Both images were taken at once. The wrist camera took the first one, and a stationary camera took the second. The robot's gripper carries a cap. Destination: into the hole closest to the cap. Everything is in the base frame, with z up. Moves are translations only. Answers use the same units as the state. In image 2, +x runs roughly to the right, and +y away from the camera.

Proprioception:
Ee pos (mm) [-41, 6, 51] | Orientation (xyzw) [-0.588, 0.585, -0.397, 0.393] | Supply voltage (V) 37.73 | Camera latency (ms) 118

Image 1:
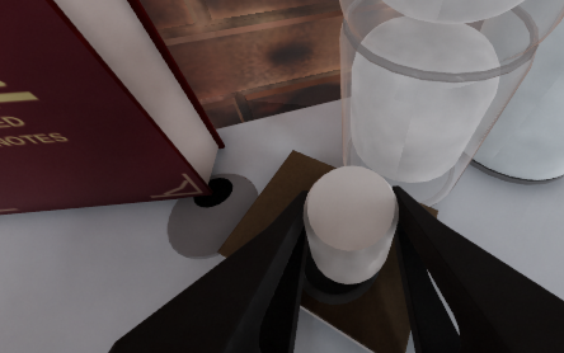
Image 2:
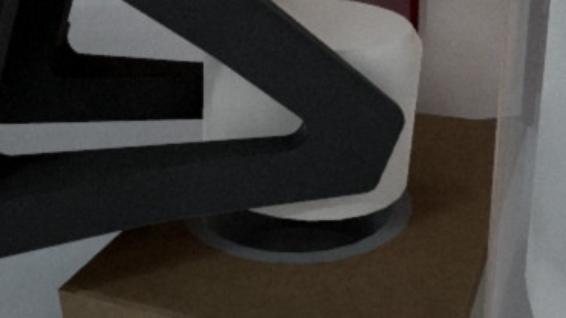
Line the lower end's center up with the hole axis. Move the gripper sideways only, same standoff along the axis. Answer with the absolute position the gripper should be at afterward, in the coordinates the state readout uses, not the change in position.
[-43, 12, 51]
